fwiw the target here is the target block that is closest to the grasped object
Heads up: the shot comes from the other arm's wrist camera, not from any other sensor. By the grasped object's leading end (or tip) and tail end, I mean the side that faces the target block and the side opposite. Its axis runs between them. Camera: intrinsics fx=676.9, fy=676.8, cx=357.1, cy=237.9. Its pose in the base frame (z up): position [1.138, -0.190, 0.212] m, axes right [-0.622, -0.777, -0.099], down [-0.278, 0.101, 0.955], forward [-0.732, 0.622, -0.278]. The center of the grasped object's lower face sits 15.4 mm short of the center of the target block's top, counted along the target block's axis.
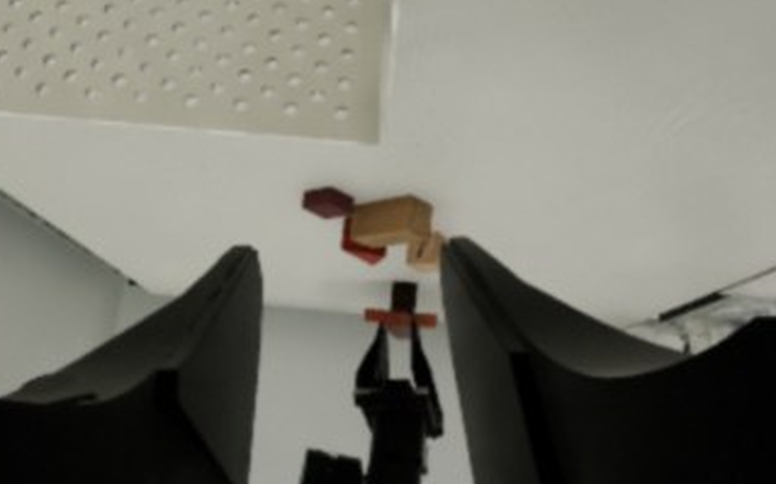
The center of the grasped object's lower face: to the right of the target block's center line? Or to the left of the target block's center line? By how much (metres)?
Hard to tell from this view: probably between 0.0100 m left and 0.0030 m right. I'd look again from closer, or from another side.

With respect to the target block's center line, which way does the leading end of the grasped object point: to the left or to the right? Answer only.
Left

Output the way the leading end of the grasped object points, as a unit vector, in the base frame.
[0.02, 0.10, -1.00]

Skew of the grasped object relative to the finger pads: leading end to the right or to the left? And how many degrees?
Hard to tell from this view: somewhere between 36° left and 11° right. A closer look or another angle would help.

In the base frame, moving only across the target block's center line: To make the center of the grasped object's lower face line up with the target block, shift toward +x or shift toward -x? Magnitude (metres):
Can't tell exactly from this view: somewhere between 0.0170 m -x and 0.0030 m +x. I'd look again from closer, or from another side.

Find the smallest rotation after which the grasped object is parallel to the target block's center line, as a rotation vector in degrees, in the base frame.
[-6, 1, 0]

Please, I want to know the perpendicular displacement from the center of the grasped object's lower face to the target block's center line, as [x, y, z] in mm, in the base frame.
[-4.5, 2.6, 0.0]

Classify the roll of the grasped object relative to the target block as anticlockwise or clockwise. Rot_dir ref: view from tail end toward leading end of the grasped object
Anticlockwise

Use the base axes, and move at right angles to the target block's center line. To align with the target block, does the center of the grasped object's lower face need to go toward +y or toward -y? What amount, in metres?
Can't tell exactly from this view: probably between 0.0010 m -y and 0.0140 m +y. I'd look again from closer, or from another side.

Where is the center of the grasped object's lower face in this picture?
[401, 320]

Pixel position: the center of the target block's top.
[402, 308]

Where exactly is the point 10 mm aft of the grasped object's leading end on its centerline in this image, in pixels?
[401, 328]

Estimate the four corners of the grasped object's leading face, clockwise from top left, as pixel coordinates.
[381, 313], [407, 311], [419, 327], [396, 328]

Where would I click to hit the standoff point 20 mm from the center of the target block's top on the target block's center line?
[401, 325]

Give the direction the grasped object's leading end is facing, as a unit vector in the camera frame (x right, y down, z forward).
[0.01, -0.95, 0.32]

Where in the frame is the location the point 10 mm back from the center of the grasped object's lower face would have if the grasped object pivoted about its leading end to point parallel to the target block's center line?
[400, 328]

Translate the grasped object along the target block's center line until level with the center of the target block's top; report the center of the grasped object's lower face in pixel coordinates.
[402, 307]
